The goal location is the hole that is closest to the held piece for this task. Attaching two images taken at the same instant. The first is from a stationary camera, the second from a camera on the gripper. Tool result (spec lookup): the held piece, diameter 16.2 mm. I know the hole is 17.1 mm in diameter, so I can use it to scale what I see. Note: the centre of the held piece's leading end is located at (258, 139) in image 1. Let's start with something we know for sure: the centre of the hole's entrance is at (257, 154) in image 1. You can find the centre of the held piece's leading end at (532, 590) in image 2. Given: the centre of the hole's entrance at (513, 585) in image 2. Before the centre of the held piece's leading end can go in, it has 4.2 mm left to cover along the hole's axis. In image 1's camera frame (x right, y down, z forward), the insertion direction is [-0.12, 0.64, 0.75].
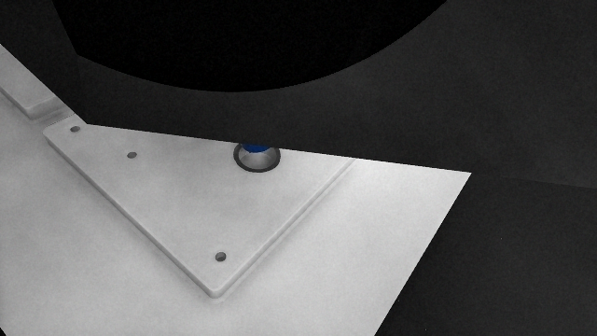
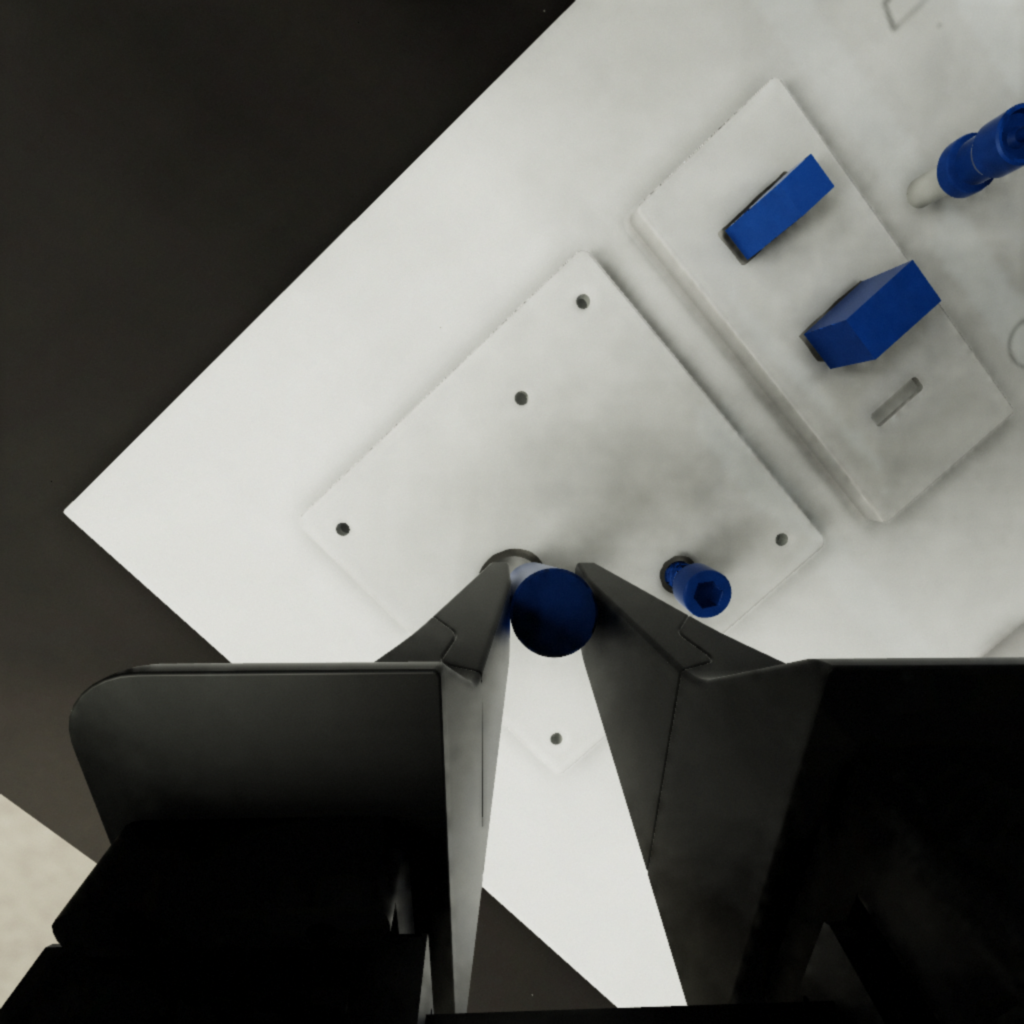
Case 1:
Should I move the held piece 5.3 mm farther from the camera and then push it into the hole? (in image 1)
Not yet. That move goes the wrong way. Tilt the held piece's back end 13 degrees right and 2 degrees farther from the camera, pivoting on its leading end. Move the held piece 5.3 mm closer to the camera. Then slide it straight in.
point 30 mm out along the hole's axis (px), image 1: (260, 102)
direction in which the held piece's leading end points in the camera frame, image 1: [0.10, 0.61, 0.79]
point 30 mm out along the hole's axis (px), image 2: (520, 623)
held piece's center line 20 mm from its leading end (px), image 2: (539, 597)
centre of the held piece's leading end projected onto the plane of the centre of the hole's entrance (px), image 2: (531, 586)
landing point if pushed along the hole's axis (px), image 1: (258, 146)

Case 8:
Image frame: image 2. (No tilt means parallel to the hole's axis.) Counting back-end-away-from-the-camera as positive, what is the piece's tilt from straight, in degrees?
-13 degrees

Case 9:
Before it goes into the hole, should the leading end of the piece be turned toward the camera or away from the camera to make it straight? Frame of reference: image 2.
toward

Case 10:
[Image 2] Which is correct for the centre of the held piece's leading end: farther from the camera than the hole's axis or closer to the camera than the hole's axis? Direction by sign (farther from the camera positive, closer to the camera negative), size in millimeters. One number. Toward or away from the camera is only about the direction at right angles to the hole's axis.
1.8

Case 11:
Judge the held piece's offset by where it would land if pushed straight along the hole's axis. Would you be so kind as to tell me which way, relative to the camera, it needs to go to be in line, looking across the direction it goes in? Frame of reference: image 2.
Toward the camera
